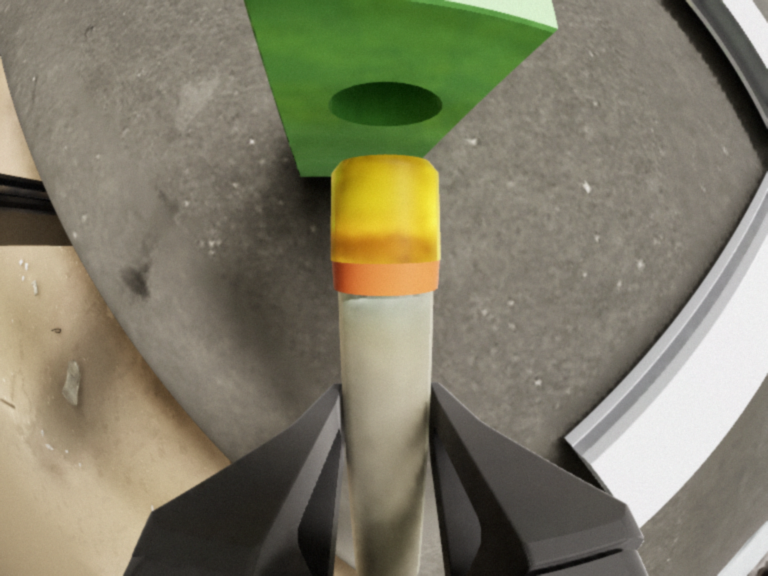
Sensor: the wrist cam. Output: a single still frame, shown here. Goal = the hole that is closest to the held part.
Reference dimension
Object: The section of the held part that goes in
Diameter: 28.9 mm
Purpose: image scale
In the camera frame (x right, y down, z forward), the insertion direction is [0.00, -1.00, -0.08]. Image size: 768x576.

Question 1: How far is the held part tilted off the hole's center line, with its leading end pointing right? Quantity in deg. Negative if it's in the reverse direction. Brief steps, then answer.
Leading end at (384, 163)
50 mm back along its center line: (386, 346)
If it were straight, that would be at (384, 350)
The difference has a component of 1.9 px right
At about 3.66 px/mm, that's 1.9 / 3.66 = 0.5 mm
Its tail end leans asin(0.5 / 50) = 1° that way, so its leading end points left
Answer: -1

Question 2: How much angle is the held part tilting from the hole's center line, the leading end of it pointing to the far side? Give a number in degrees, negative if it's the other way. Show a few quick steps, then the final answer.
Leading end at (384, 163)
50 mm back along its center line: (386, 346)
If it were straight, that would be at (384, 350)
The difference has a component of 3.6 px to the far side
At about 0.9 px/mm, that's 3.6 / 0.9 = 4.0 mm
Its tail end leans asin(4.0 / 50) = 5° that way, so its leading end points to the near side
Answer: -5

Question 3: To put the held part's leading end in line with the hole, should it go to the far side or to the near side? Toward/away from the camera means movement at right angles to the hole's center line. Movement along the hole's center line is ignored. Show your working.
Leading end at (384, 163), hole at (385, 107)
Gap along the axis ≈ 15.1 mm
Pushed straight in, it lands at (384, 111)
Its miss has a component of 4.5 px to the far side
Scale that way ≈ 1.41 px/mm
Offset = 4.5 / 1.41 = 3.2 mm
Answer: Near side

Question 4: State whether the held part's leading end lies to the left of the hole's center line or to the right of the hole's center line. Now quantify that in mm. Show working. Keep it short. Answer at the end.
Leading end at (384, 163), hole at (385, 107)
Gap along the axis ≈ 15.1 mm
Pushed straight in, it lands at (384, 111)
Its miss has a component of 0.4 px left
Scale that way ≈ 3.73 px/mm
Offset = 0.4 / 3.73 = 0.1 mm
Answer: 0.1 mm left

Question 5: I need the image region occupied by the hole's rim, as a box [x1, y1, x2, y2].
[328, 81, 442, 126]

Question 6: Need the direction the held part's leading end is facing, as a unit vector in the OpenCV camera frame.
[-0.01, -0.99, -0.16]

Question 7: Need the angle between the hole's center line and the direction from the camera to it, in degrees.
66
